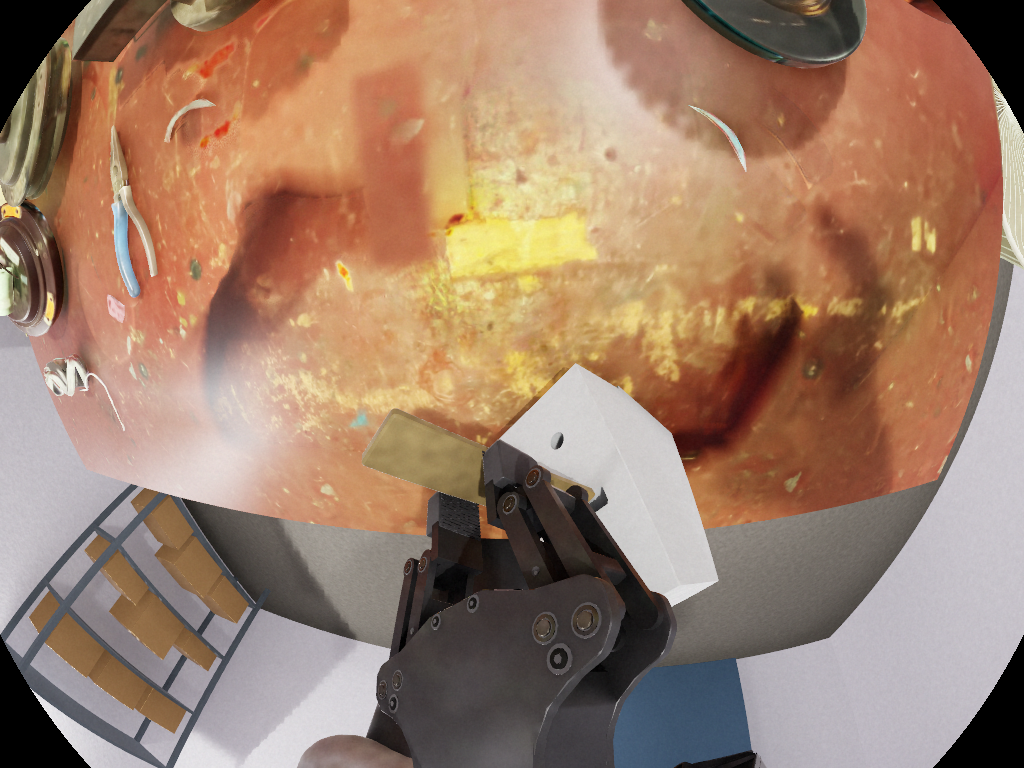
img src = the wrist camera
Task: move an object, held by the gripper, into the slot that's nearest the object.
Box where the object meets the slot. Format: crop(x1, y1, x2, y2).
crop(410, 360, 700, 650)
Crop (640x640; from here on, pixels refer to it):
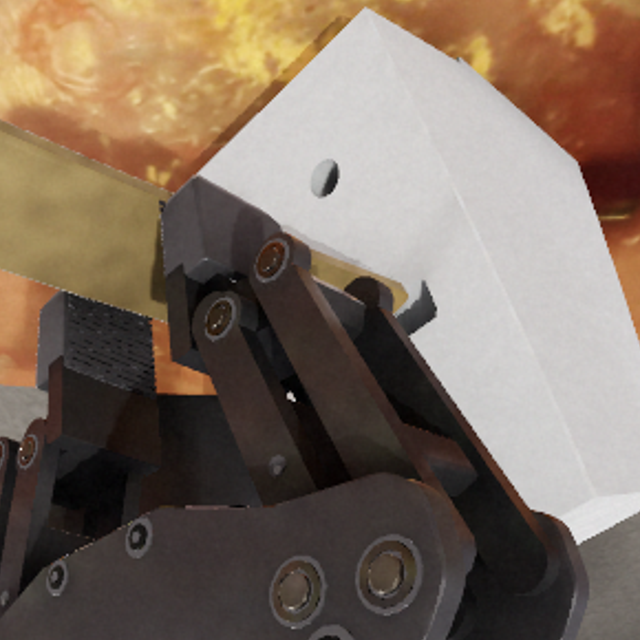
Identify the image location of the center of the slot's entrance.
[381, 331]
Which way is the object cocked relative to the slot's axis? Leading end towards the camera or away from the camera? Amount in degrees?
0°
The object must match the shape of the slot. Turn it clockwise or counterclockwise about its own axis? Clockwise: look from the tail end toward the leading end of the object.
clockwise
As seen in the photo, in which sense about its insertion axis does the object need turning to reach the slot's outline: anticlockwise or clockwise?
clockwise
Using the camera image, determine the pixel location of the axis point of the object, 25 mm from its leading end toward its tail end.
[284, 300]
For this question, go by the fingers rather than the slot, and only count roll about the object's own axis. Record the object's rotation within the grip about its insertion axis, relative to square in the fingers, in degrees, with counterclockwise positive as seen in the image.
+10°
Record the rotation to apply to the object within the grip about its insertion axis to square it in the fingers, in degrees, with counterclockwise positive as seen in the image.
-10°
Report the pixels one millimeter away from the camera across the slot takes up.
3.7
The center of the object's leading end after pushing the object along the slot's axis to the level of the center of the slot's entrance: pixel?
[375, 328]
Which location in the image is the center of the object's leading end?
[370, 327]
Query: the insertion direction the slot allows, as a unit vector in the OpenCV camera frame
[0.76, 0.35, 0.55]
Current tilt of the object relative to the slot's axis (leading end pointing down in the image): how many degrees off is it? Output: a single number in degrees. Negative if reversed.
+3
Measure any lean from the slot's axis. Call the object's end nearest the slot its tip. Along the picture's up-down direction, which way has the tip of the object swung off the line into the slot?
Downward
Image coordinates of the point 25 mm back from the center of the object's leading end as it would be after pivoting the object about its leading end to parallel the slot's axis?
[281, 307]
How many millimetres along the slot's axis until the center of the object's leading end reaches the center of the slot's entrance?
1.4 mm
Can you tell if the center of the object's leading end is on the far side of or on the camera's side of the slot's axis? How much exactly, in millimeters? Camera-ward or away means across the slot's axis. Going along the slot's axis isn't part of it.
1.8 mm to the far side
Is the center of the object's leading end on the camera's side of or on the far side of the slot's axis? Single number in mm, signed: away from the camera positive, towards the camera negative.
+1.8
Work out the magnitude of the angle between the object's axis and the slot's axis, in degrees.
3
